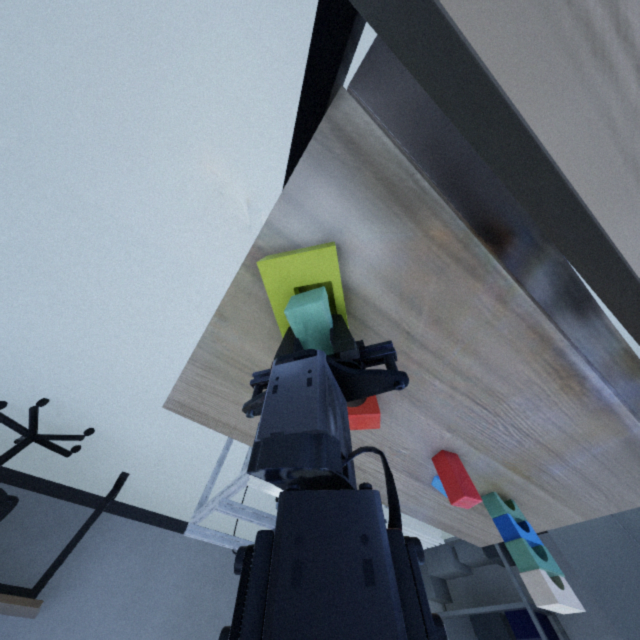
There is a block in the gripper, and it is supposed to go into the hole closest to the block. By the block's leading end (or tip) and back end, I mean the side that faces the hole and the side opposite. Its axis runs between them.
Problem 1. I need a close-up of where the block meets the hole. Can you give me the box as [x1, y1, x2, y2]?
[240, 250, 360, 370]
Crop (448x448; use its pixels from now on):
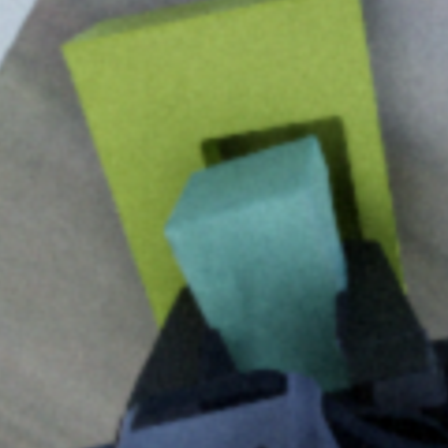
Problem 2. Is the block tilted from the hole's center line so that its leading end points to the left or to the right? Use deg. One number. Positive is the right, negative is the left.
1
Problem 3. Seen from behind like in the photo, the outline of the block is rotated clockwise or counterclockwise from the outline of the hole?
counterclockwise
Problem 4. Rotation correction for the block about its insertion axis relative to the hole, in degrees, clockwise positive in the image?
+8
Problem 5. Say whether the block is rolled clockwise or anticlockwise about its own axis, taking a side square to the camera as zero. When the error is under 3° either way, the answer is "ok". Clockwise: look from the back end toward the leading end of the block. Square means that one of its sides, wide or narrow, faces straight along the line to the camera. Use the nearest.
Anticlockwise
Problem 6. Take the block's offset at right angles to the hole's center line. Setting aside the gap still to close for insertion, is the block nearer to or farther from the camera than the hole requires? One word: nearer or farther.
farther
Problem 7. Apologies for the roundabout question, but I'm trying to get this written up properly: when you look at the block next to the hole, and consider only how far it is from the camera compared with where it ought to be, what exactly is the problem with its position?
It's too far from the camera
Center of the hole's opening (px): (298, 257)
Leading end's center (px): (298, 269)
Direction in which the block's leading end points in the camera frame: [0.06, -0.48, 0.87]
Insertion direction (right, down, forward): [0.04, -0.46, 0.89]
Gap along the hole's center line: 3 mm
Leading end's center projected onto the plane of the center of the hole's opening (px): (298, 264)
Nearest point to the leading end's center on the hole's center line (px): (297, 262)
